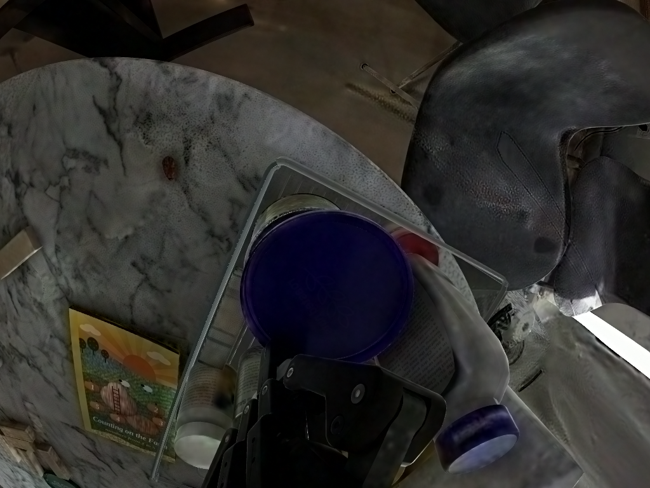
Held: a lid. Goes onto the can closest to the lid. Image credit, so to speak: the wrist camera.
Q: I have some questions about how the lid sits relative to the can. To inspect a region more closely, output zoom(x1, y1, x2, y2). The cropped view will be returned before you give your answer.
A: zoom(170, 110, 470, 410)
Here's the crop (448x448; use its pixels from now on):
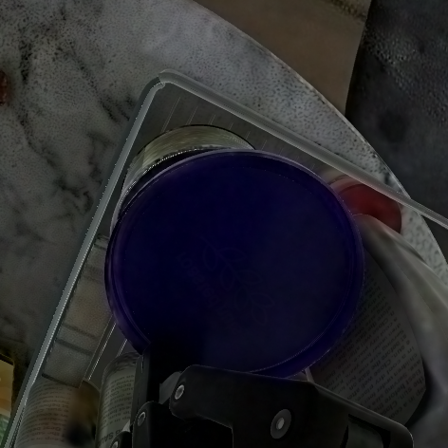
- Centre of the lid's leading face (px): (234, 273)
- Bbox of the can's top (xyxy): [109, 145, 305, 328]
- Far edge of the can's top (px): (233, 324)
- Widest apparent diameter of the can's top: 196 px
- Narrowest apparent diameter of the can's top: 180 px
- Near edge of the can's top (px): (181, 148)
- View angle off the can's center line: 22 degrees
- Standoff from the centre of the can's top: 47.9 mm
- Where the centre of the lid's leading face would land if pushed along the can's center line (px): (218, 226)
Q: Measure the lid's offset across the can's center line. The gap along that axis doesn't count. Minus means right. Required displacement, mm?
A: 6.3 mm
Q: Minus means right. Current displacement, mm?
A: -6.3 mm
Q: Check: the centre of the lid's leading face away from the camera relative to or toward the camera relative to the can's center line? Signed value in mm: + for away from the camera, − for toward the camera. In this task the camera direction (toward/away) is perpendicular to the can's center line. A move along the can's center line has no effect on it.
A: -6.2
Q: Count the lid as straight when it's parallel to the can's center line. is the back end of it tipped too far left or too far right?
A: left
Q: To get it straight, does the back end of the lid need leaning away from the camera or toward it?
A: Away from the camera
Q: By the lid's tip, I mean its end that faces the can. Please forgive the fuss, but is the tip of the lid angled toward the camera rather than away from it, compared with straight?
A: No
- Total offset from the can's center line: 8.8 mm
